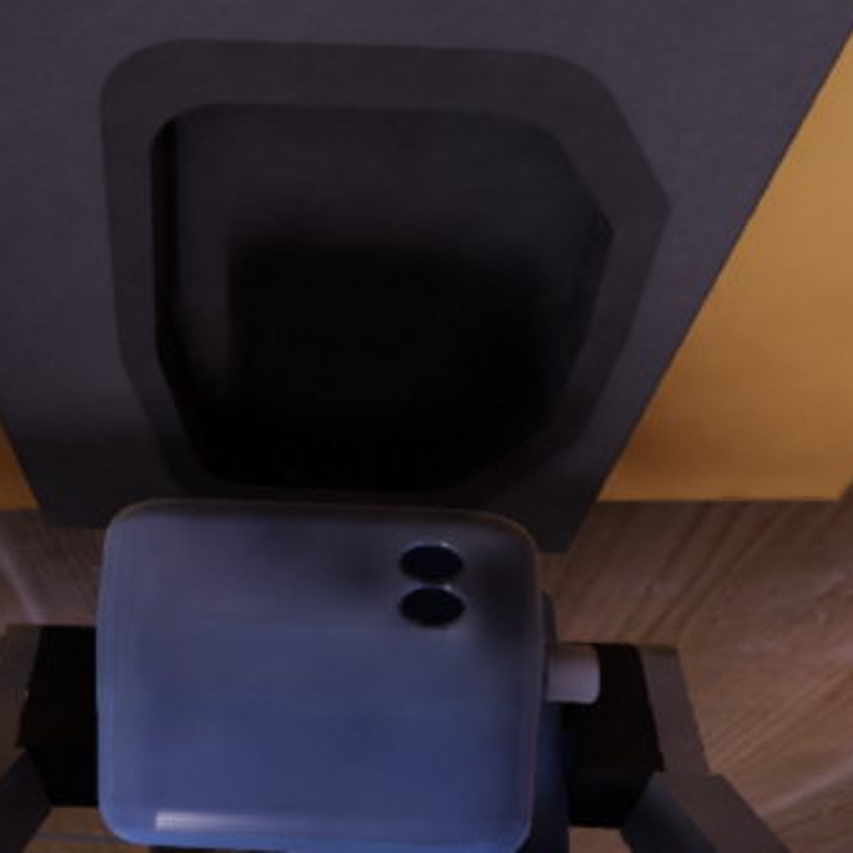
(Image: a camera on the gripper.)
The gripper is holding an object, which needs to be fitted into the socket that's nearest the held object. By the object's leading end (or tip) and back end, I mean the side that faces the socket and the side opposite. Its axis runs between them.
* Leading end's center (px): (337, 578)
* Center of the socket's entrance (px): (364, 347)
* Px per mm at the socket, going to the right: 7.4
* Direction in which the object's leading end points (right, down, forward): [0.04, -0.92, 0.40]
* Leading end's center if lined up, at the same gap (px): (361, 533)
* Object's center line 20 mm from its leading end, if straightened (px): (333, 733)
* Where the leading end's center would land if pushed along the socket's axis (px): (343, 402)
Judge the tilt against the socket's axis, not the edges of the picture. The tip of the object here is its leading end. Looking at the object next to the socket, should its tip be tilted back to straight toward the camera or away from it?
Its tip should be tilted back away from the camera.
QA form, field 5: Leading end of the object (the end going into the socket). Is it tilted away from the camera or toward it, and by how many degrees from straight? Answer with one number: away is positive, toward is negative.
-11°
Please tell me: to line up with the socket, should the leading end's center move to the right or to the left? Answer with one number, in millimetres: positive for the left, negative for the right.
-3
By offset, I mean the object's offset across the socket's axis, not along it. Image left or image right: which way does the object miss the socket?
Image left
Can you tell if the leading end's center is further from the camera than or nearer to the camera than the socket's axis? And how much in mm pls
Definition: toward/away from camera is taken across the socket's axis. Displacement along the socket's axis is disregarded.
15 mm further
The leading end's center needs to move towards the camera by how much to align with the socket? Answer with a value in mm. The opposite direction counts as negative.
15
